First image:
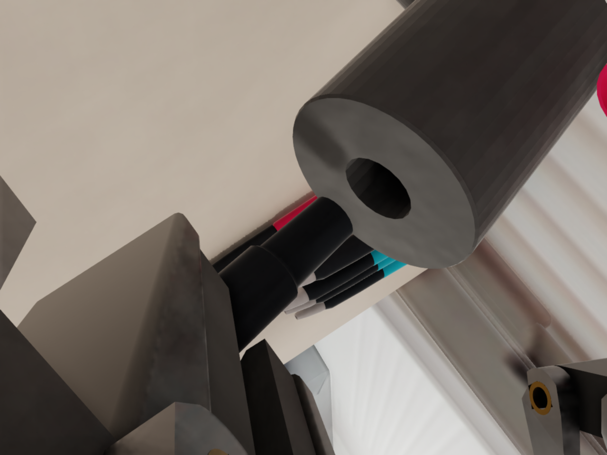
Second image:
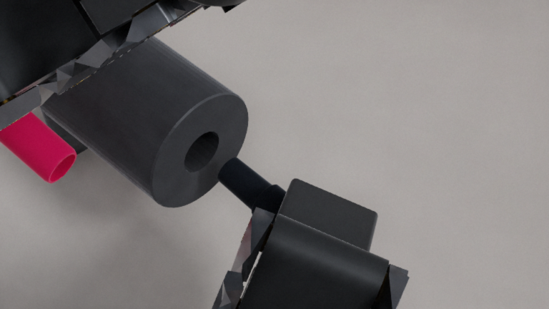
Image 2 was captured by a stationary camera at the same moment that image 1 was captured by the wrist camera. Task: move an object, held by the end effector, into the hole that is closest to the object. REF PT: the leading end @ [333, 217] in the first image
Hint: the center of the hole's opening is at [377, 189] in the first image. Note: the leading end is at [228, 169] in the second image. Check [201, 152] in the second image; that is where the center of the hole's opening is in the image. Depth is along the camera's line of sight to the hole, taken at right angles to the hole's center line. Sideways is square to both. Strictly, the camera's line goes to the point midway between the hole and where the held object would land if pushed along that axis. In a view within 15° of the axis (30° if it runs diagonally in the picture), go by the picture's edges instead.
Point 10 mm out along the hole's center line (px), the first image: [340, 230]
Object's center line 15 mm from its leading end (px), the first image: [267, 276]
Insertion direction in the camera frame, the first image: [0.62, -0.66, 0.42]
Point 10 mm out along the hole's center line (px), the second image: [227, 171]
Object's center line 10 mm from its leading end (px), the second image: [254, 191]
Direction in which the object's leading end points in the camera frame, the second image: [-0.71, -0.57, 0.41]
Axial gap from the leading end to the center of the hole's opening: 8.1 mm
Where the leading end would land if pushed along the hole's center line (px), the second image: [207, 153]
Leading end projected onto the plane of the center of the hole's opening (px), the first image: [363, 184]

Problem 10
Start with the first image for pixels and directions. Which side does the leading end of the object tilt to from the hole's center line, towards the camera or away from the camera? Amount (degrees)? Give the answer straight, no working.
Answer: 0.4° away

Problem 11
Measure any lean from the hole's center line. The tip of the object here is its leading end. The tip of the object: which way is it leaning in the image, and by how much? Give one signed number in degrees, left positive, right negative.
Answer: -4.5°

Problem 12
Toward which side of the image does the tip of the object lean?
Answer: Right

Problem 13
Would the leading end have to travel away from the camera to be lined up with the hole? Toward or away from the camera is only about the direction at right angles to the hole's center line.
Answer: No

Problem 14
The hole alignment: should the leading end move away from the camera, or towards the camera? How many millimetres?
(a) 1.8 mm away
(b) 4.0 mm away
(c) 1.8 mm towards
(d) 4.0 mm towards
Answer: c

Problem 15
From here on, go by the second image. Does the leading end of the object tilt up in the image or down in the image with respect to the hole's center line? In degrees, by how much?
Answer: 2.6° up

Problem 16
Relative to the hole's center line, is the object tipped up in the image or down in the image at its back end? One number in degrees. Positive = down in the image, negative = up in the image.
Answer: 2.6
